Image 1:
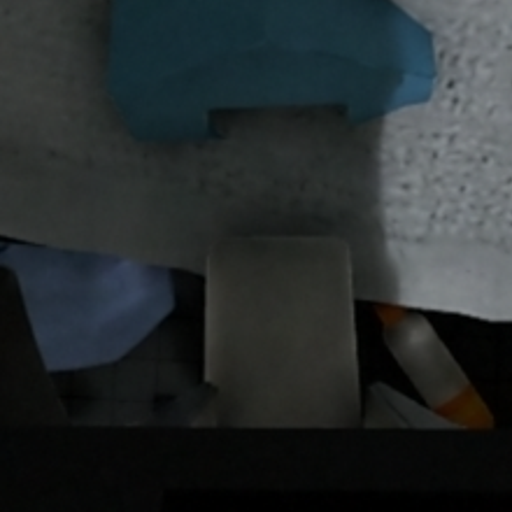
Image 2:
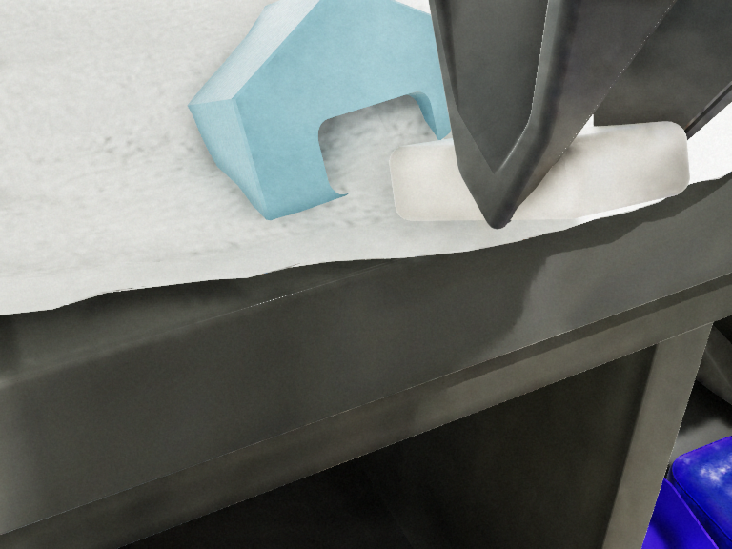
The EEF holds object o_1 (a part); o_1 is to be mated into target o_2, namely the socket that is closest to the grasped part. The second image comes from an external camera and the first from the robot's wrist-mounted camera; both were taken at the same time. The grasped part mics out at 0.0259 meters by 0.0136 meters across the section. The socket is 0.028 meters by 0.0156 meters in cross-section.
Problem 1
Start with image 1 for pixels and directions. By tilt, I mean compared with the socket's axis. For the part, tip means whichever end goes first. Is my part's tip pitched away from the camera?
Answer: Yes.
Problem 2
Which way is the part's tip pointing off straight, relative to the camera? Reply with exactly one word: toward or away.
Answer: away
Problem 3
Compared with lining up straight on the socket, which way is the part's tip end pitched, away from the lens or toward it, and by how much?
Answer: Away from the lens, 2.2°
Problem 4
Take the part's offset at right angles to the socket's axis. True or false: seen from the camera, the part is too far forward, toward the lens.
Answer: False
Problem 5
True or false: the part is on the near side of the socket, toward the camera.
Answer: False
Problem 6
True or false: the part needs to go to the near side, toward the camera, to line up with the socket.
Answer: True
